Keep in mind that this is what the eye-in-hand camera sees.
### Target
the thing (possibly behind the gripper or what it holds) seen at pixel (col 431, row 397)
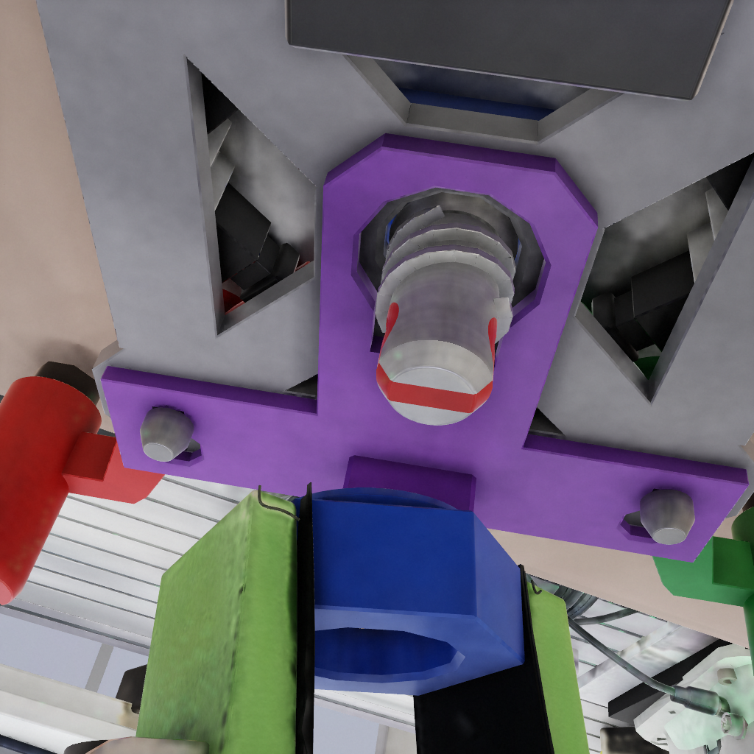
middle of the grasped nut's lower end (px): (372, 531)
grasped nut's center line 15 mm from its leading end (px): (367, 649)
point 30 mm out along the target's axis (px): (403, 601)
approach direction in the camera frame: [0.15, -0.74, 0.66]
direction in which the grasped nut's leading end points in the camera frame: [0.04, -0.83, 0.56]
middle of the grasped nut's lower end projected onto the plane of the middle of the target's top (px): (389, 429)
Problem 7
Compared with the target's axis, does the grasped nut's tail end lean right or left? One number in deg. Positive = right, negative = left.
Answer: 7
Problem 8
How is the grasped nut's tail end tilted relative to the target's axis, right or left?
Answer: right
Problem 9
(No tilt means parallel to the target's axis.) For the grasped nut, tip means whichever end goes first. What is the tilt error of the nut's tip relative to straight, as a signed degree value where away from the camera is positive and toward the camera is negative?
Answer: -8°
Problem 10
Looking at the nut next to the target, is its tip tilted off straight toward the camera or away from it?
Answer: Its tip is tilted off toward the camera.
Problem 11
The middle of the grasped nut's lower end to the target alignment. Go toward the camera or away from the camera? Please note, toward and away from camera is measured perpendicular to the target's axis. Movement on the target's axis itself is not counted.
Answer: toward
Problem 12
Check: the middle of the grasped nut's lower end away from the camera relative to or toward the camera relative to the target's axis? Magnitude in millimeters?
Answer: away, 8.4 mm
